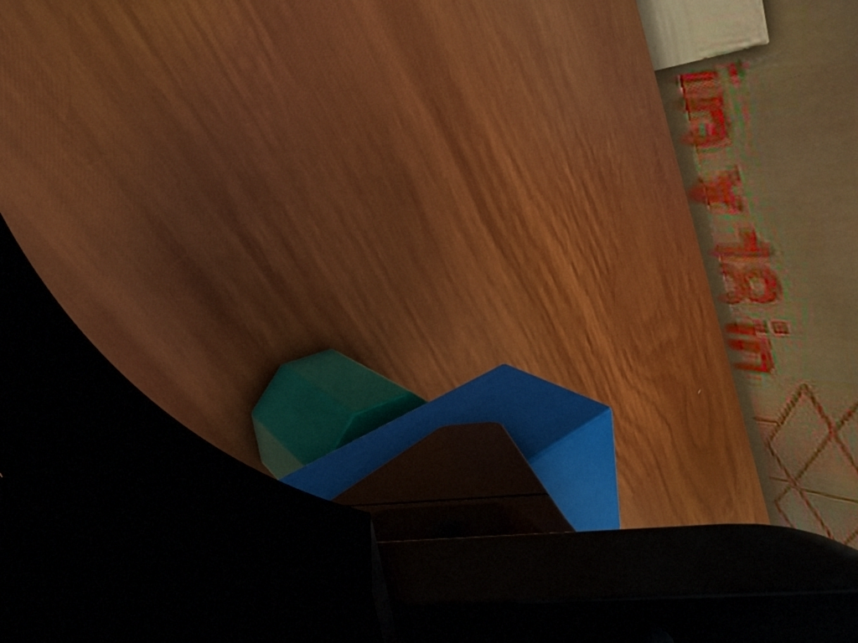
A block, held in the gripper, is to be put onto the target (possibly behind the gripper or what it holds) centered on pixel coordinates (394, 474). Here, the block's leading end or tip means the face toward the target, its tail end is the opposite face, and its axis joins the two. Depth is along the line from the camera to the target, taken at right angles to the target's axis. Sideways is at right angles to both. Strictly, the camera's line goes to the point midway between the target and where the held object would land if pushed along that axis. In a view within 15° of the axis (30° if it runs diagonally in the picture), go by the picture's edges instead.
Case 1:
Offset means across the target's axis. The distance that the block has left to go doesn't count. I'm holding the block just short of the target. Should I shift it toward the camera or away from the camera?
I should shift it away from the camera.
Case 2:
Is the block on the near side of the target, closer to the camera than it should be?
Yes
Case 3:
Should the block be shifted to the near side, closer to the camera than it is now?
No
